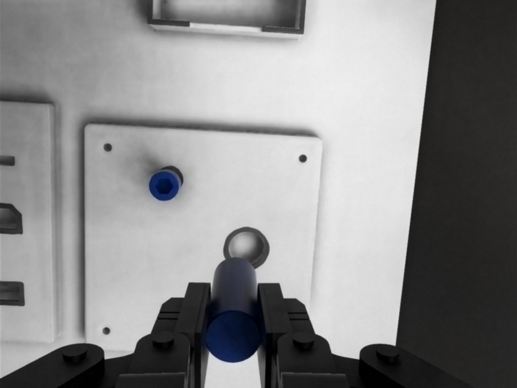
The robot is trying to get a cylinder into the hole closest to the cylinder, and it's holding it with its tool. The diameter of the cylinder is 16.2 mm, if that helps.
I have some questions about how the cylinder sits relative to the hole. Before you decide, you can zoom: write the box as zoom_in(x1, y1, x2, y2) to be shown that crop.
zoom_in(120, 208, 300, 388)
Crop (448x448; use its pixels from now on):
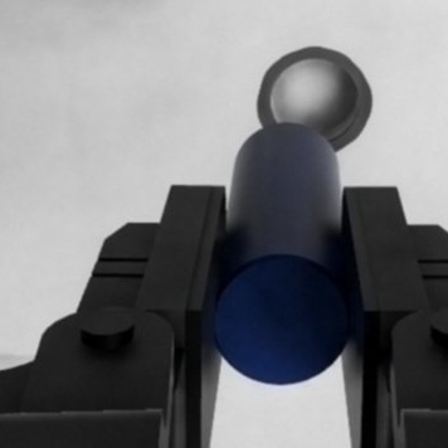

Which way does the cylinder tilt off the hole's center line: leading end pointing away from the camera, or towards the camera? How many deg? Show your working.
If it were straight, the cylinder would be seen about 20° from end-on
It's seen about 20° from end-on
Its rear end leans 20 - 20 = 0°
Answer: 0°

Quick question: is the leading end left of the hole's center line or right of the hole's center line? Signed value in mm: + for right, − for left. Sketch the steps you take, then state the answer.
Leading end at (286, 172), hole at (314, 101)
Gap along the axis ≈ 48.2 mm
Pushed straight in, it lands at (290, 85)
Its miss has a component of 24.4 px left
Scale that way ≈ 5.19 px/mm
Offset = 24.4 / 5.19 = 4.7 mm
Answer: -4.7

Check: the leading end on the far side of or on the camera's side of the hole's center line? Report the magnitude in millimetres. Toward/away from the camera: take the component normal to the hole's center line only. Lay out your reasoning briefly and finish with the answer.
Leading end at (286, 172), hole at (314, 101)
Gap along the axis ≈ 48.2 mm
Pushed straight in, it lands at (290, 85)
Its miss has a component of 16.4 px towards the camera
Scale that way ≈ 5.01 px/mm
Offset = 16.4 / 5.01 = 3.3 mm
Answer: Camera's side, 3.3 mm

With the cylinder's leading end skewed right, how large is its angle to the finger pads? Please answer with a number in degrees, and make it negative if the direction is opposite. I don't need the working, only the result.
1
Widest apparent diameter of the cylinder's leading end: 106 px
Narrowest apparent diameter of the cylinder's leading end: 100 px
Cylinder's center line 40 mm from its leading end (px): (282, 287)
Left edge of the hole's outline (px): (270, 101)
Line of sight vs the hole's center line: 17°
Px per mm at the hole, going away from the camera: 5.0
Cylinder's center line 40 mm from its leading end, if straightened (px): (281, 285)
